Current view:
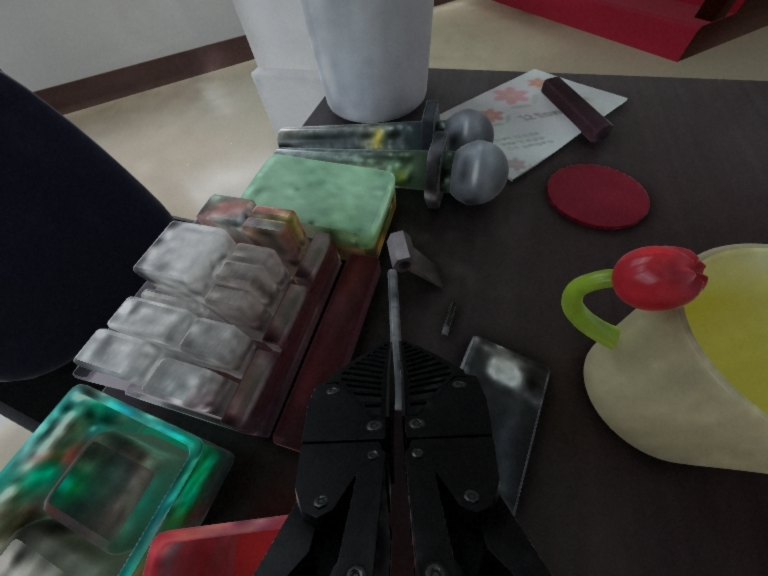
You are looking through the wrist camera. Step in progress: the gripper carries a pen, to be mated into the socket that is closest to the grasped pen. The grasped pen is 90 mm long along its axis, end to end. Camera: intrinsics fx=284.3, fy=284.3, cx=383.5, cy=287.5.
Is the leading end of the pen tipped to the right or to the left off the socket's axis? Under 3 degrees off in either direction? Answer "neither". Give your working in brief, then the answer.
Leading end at x=392, y=271
50 mm back along its center line: x=395, y=338
If it were straight, that would be at x=406, y=337
The difference has a component of 10.6 px to the left
At about 1.66 px/mm, that's 10.6 / 1.66 = 6.4 mm
Its tail end leans asin(6.4 / 50) = 7° that way, so its leading end points to the right
Answer: Right

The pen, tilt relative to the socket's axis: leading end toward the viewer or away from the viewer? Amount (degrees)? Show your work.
Leading end at x=392, y=271
50 mm back along its center line: x=395, y=338
If it were straight, that would be at x=406, y=337
The difference has a component of 1.2 px toward the viewer
At about 0.62 px/mm, that's 1.2 / 0.62 = 1.9 mm
Its tail end leans asin(1.9 / 50) = 2° that way, so its leading end points away from the viewer
Answer: 2 degrees away

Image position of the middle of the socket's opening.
x=404, y=265

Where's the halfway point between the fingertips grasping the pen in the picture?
x=397, y=365

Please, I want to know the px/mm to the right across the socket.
1.4

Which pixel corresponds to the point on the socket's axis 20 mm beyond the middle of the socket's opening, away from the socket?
x=410, y=288

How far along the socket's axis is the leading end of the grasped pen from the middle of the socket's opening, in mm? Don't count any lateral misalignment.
4.8 mm

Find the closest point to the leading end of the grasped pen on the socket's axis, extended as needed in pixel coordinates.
x=406, y=270

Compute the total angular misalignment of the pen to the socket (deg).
8

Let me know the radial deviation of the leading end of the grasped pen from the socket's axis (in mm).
10.2
